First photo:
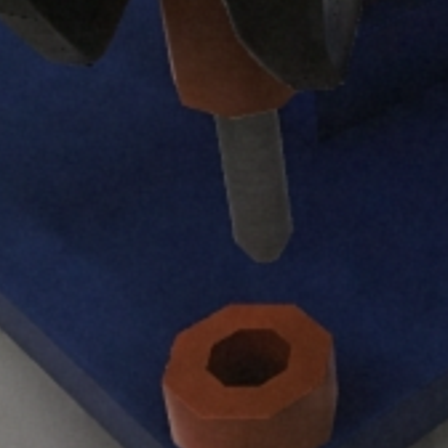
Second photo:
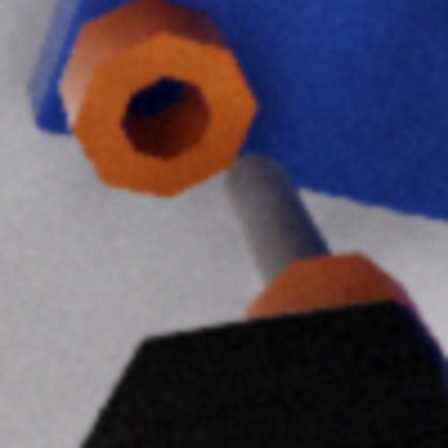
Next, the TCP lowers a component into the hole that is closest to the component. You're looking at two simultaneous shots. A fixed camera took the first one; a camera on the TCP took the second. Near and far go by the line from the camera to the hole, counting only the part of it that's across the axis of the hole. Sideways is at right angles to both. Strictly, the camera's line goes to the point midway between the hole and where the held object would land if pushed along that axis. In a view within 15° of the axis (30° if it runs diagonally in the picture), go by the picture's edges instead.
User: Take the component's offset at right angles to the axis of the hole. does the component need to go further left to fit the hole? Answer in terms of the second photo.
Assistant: yes

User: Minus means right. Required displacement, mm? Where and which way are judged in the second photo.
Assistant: 5.6 mm

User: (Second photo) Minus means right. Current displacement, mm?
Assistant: -5.6 mm

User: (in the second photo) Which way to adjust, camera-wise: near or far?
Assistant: Near.

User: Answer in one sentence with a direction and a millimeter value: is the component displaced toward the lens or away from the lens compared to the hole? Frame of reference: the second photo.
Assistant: It is displaced 2.2 mm away from the lens.
